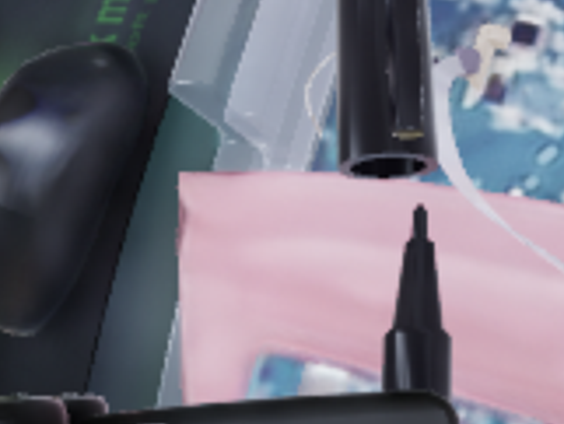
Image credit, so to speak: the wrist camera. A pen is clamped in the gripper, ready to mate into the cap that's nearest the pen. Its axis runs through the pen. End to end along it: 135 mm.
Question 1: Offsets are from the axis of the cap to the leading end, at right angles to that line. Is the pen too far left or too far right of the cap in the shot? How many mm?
Right, 3 mm

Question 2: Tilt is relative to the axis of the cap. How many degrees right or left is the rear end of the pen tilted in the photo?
3° left.

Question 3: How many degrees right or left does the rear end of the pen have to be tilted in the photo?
3° right.
